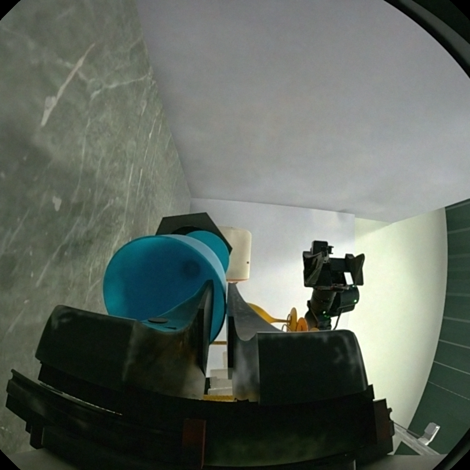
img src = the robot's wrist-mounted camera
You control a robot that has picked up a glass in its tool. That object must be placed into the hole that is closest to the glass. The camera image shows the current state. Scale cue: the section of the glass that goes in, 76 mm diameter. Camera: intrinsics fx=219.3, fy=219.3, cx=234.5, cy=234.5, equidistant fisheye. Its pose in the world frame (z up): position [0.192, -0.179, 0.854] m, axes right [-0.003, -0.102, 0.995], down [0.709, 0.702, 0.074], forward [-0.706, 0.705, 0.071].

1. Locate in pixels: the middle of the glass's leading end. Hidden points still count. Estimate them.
(201, 259)
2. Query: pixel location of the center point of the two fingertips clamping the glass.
(220, 278)
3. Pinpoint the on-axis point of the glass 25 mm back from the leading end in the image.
(197, 262)
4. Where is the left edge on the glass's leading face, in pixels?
(173, 258)
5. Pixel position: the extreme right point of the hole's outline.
(215, 253)
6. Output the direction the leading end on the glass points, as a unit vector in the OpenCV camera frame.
[0.01, -0.06, 1.00]
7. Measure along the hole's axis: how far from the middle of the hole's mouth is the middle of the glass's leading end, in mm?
Hard to tell when looking along the axis: about 0 to 26 mm. A look from the side would settle it.
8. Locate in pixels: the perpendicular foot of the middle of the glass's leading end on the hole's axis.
(186, 253)
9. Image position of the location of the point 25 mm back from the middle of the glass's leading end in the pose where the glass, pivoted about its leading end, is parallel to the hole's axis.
(199, 260)
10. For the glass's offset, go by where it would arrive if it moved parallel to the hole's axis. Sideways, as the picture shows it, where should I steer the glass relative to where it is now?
Further left
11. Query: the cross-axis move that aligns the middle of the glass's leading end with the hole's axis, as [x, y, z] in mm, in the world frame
[-4.4, -4.0, -19.7]
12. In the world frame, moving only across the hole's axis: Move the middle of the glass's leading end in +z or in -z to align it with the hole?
-z
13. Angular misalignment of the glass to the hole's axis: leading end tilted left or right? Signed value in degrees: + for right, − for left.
5
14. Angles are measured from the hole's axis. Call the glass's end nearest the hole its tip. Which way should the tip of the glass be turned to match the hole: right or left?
Left
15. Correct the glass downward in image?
No
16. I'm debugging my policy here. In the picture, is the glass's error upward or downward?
Downward
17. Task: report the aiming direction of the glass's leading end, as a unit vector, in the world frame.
[-0.74, 0.66, 0.08]
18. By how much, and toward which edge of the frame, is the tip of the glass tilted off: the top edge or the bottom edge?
6° toward the top edge
